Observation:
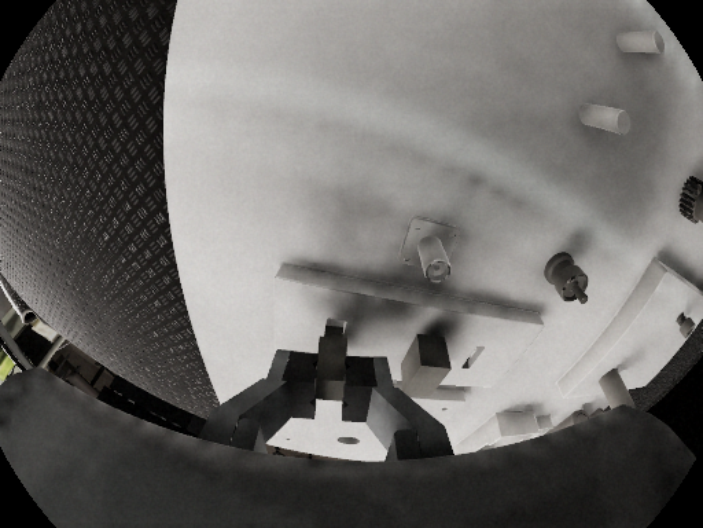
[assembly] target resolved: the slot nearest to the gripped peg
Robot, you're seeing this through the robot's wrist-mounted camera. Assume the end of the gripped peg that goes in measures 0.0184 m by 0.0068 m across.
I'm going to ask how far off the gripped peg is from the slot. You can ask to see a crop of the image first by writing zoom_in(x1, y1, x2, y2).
zoom_in(250, 290, 410, 450)
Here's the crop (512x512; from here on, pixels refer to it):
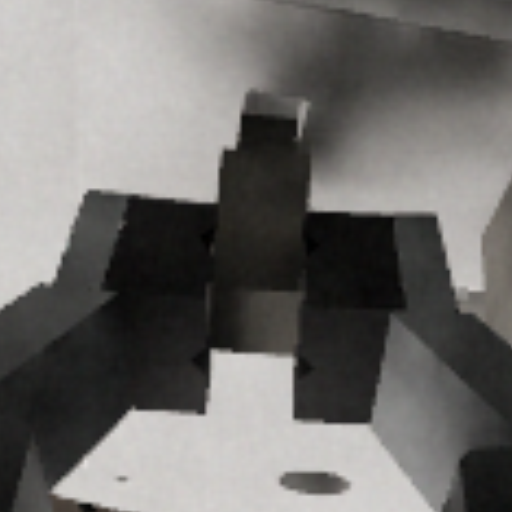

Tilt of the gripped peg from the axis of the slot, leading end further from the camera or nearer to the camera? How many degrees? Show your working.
Leading end at [265, 177]
20 mm back along its center line: [256, 286]
If it were straight, that would be at [243, 312]
The difference has a component of 23.2 px nearer to the camera
At about 4.67 px/mm, that's 23.2 / 4.67 = 5.0 mm
Its back end leans asin(5.0 / 20) = 14° that way, so its leading end points further from the camera
Answer: further, 14°

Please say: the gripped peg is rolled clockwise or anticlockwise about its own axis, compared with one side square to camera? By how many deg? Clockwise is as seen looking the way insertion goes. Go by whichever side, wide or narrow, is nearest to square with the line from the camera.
anticlockwise, 1°

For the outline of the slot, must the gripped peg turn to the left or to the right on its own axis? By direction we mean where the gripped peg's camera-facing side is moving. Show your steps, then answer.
Across its leading end, its midline runs from [238, 175] to [292, 179]
Matched to the slot, that would run from [238, 172] to [291, 181]
So it's rolled about 6° to the left
Answer: right

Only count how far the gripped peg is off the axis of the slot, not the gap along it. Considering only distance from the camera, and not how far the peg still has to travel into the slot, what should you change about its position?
Move it closer to the camera
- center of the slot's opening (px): [266, 148]
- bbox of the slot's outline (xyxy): [228, 89, 309, 199]
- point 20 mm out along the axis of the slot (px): [244, 279]
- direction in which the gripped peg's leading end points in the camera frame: [-0.01, -0.33, 0.94]
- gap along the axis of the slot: 3.4 mm
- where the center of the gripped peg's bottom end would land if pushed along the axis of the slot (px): [268, 157]
